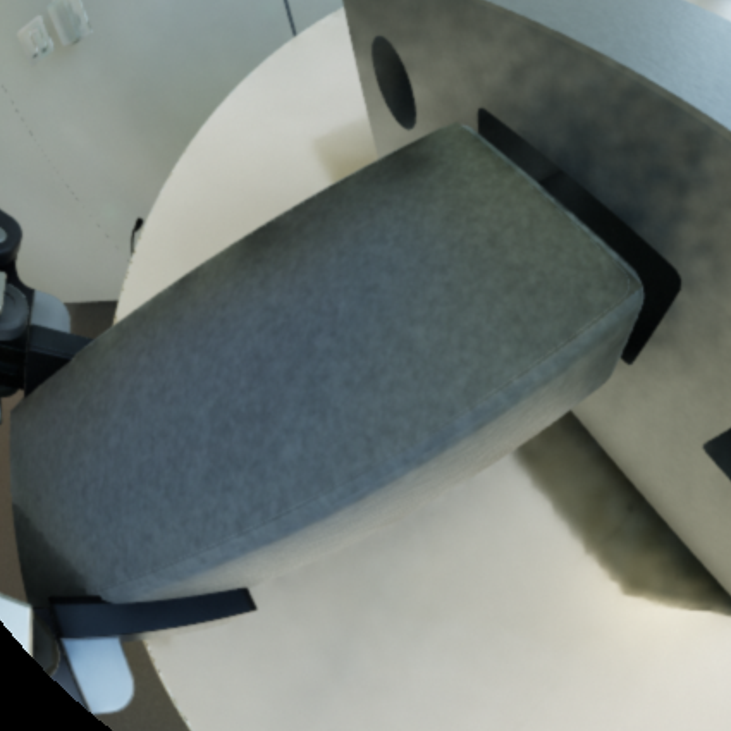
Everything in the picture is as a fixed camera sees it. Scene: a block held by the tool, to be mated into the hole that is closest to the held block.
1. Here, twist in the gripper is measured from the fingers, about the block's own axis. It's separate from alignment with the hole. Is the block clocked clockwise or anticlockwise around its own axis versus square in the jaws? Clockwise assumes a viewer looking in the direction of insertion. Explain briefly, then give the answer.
Across its leading end, its midline runs from (478, 172) to (634, 328)
Square in the fingers, that would run from (478, 170) to (634, 329)
So it's rolled about 2° anticlockwise
Final answer: Anticlockwise
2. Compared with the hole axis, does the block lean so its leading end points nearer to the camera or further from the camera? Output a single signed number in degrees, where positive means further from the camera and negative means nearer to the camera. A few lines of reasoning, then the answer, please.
If it were straight, the block would be seen about 62° from end-on
It's seen about 67° from end-on
Its rear end leans 67 - 62 = 5° further from the camera, so its leading end points nearer to the camera
Final answer: -5
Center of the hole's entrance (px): (555, 234)
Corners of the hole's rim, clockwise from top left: (477, 103), (686, 279), (629, 367), (481, 209)
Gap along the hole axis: 2.2 mm
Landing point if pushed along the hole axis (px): (556, 233)
